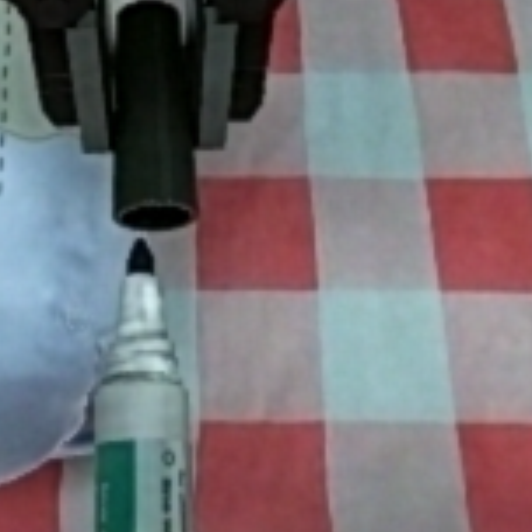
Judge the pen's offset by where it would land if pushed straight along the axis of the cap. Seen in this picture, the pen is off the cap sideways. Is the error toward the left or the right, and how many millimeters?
Toward the left, 3 mm
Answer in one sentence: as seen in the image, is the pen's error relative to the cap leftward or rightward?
Its error is leftward.
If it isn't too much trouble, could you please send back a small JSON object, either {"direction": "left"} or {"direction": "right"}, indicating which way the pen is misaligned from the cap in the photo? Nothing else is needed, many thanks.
{"direction": "left"}
